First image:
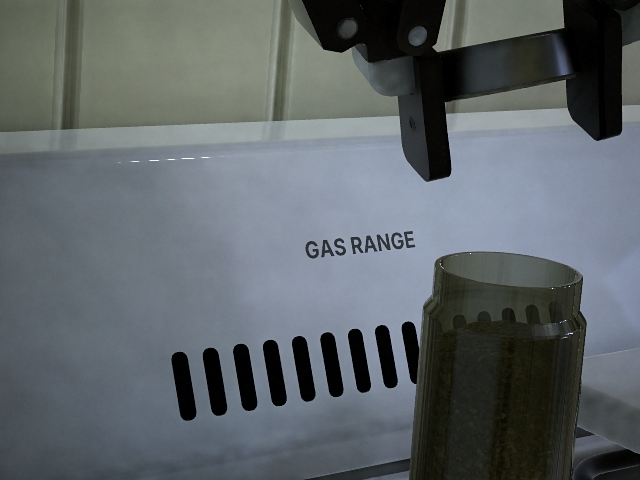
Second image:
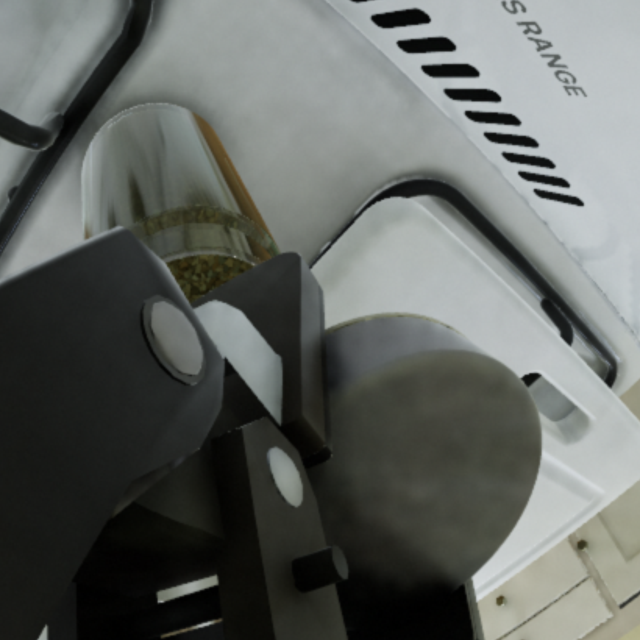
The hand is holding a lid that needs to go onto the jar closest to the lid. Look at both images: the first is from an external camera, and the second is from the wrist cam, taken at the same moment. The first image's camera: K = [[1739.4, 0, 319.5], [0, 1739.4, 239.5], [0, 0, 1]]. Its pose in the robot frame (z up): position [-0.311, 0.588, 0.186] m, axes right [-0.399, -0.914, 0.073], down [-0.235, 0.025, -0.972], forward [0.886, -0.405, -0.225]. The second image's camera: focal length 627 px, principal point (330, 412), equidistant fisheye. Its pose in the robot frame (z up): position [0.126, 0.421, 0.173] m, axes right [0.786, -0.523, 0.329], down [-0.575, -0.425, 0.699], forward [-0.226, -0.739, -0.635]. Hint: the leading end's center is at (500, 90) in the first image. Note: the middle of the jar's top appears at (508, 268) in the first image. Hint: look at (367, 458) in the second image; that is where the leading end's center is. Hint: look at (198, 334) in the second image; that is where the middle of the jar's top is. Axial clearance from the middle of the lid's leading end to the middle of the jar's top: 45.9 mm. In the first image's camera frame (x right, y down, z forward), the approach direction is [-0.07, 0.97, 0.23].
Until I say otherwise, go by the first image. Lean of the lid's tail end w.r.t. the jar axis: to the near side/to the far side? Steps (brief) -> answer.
If it were straight, the lid would be seen about 82° from end-on
It's seen about 89° from end-on
Its tail end leans 89 - 82 = 7° to the far side, so its leading end points to the near side
Answer: Far side

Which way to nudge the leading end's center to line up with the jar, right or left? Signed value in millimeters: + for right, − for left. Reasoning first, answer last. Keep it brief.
Leading end at (500, 90), jar at (508, 268)
Gap along the axis ≈ 45.9 mm
Pushed straight on, it lands at (485, 251)
Its miss has a component of 25.4 px left
Scale that way ≈ 3.63 px/mm
Offset = 25.4 / 3.63 = 7.0 mm
Answer: 7.0

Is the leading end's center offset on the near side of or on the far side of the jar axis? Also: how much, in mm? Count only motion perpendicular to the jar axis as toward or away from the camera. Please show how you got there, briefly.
The first image: leading end at (500, 90), jar at (508, 268)
The second image: leading end at (367, 458), jar at (198, 334)
Let g be the gap along the axis, d the offset away from the first image's camera, and s the offset to the right in the first image
s ≈ -7.0 mm
In the first image it looks 48.9 mm out along the axis: 0.97 g + 0.23 d = 48.9
In the second image it looks 18.3 mm across the axis (right is positive): 1.0 d - 0.02 s = 18.3
Solving: g = 46.1 mm, d = 18.2 mm
Answer: Far side, 18.2 mm

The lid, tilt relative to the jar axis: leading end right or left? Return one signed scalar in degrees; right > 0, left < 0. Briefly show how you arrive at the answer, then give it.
Leading end at (500, 90)
10 mm back along its center line: (494, 54)
If it were straight, that would be at (504, 54)
The difference has a component of 9.9 px left
At about 3.64 px/mm, that's 9.9 / 3.64 = 2.7 mm
Its tail end leans asin(2.7 / 10) = 16° that way, so its leading end points right
Answer: 16
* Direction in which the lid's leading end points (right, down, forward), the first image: [0.19, 0.98, 0.09]
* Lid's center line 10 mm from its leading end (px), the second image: (399, 496)
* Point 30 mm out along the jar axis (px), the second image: (231, 444)
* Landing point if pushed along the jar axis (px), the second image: (281, 283)

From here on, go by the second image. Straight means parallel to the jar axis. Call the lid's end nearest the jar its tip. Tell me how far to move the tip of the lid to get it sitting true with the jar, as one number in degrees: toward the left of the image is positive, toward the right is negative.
-8°

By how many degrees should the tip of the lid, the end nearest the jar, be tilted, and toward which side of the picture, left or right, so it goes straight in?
8° to the right

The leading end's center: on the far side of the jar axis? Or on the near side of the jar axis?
Near side

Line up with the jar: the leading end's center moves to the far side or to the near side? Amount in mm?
Far side, 4.4 mm
